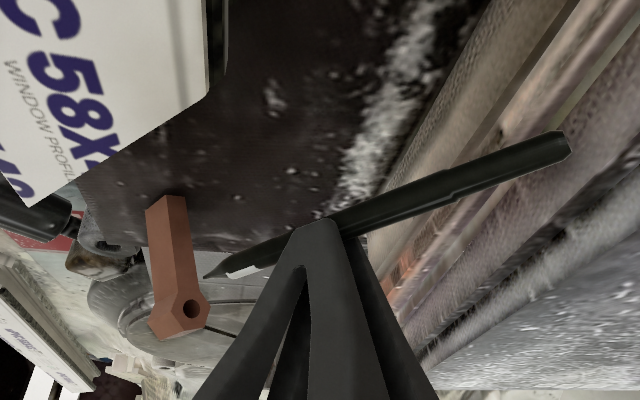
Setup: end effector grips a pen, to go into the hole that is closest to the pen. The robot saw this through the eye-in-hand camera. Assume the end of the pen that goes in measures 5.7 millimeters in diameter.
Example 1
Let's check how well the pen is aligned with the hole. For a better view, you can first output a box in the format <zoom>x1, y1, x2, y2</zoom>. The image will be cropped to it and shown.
<zoom>130, 230, 250, 350</zoom>
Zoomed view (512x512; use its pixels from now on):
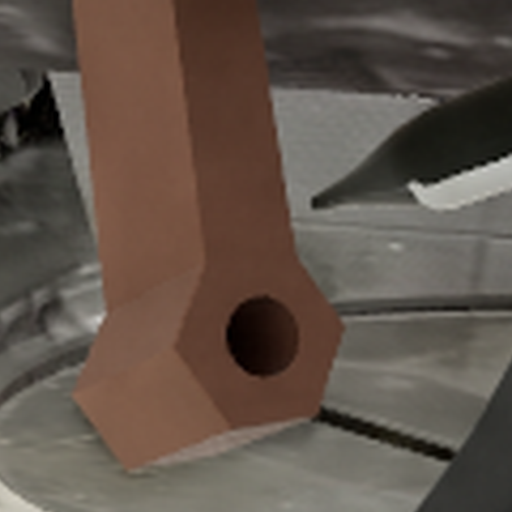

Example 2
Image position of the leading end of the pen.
[318, 202]

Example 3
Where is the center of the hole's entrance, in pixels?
[263, 336]

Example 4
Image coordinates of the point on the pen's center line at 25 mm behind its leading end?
[490, 138]

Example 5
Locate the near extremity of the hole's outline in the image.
[229, 353]

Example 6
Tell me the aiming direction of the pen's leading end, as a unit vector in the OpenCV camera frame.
[-0.75, 0.33, 0.57]

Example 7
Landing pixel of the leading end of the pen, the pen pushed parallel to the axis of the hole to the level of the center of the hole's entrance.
[208, 258]

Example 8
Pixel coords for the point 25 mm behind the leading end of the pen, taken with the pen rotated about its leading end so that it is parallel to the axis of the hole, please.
[482, 118]

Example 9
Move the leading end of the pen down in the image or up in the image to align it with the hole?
down

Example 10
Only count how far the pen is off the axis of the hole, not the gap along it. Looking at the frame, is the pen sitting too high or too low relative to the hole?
Too high

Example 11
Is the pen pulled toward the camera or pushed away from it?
pulled

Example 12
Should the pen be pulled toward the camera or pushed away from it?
pushed

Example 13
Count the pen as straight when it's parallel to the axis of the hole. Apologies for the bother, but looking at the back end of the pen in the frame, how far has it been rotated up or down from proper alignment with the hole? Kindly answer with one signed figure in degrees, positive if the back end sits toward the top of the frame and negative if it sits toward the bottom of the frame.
-4.0°
